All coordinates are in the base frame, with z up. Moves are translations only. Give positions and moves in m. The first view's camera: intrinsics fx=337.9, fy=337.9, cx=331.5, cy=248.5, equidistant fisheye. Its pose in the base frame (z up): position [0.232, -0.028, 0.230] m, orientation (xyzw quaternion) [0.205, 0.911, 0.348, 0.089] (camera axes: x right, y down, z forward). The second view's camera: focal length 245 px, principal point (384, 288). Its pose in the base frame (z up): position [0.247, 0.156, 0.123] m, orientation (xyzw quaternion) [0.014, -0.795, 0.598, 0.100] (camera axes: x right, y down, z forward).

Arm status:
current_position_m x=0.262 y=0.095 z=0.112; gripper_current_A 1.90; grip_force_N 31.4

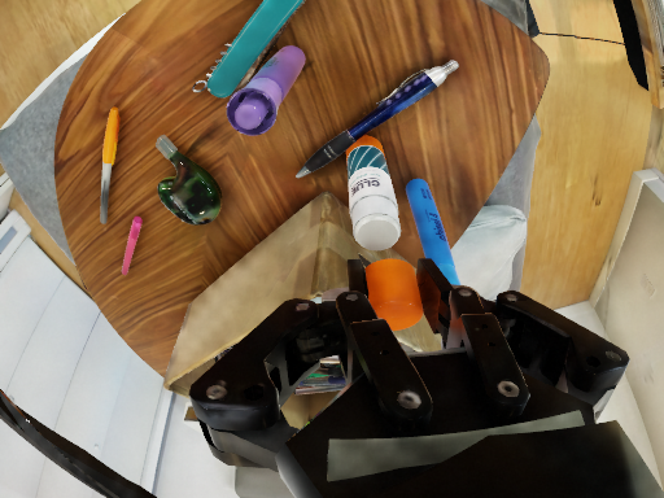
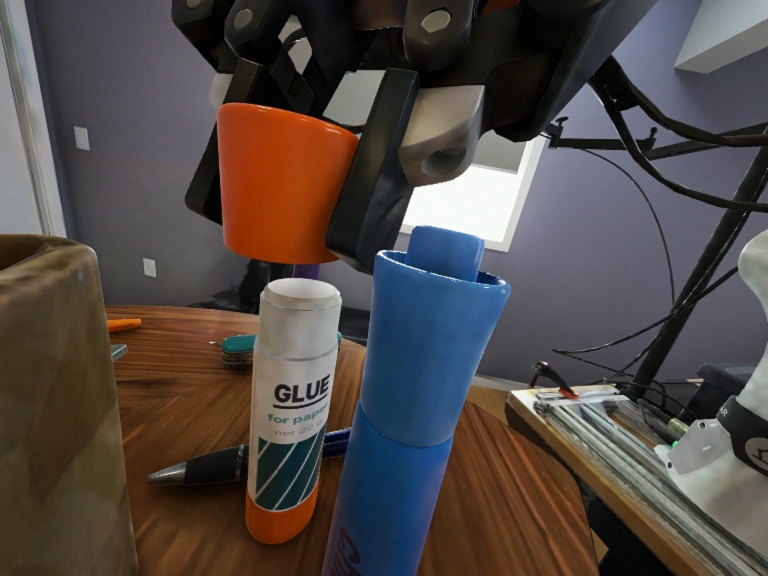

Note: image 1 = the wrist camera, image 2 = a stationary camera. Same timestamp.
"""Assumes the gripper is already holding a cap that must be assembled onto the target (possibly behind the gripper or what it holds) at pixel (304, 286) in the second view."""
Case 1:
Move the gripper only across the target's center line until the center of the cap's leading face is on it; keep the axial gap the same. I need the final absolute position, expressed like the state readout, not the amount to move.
x=0.261 y=0.080 z=0.112
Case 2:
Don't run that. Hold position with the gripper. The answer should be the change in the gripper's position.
x=0.000 y=0.000 z=0.000
